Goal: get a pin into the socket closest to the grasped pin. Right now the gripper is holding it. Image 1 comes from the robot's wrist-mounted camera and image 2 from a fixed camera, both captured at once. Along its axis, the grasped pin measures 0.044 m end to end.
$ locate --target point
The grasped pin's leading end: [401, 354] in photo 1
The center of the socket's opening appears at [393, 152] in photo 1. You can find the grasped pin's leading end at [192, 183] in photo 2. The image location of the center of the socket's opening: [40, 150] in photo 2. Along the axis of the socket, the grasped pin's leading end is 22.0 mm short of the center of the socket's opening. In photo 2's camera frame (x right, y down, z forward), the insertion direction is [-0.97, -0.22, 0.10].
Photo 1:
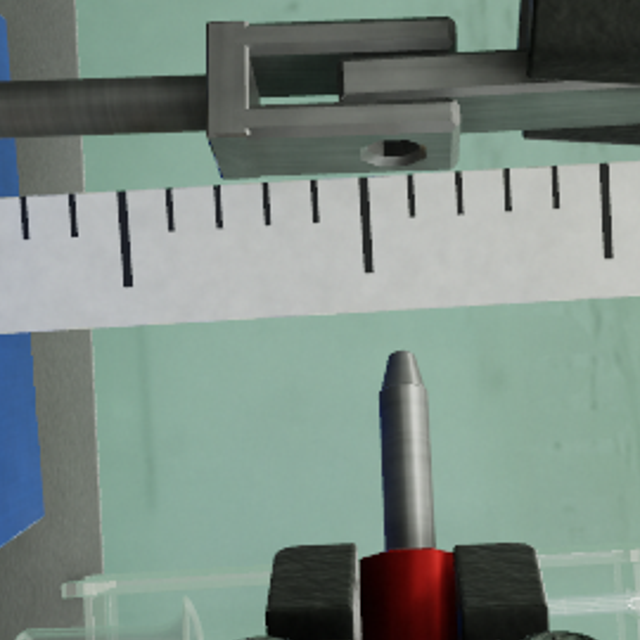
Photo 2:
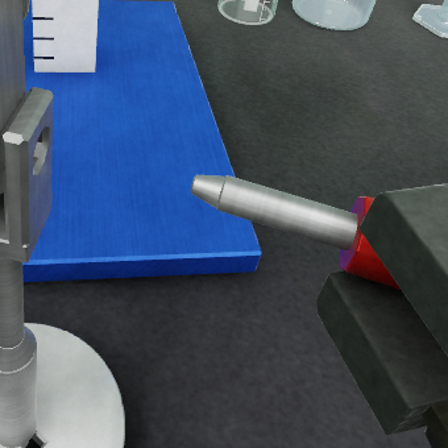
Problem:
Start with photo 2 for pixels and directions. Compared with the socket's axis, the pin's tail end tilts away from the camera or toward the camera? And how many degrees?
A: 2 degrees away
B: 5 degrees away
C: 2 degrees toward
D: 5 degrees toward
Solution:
D
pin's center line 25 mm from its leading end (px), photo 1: [412, 594]
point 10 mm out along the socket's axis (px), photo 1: [396, 242]
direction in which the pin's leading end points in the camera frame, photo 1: [-0.04, -0.94, 0.35]
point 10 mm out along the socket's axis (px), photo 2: [108, 166]
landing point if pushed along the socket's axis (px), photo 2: [41, 148]
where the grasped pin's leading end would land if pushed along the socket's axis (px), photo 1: [395, 153]
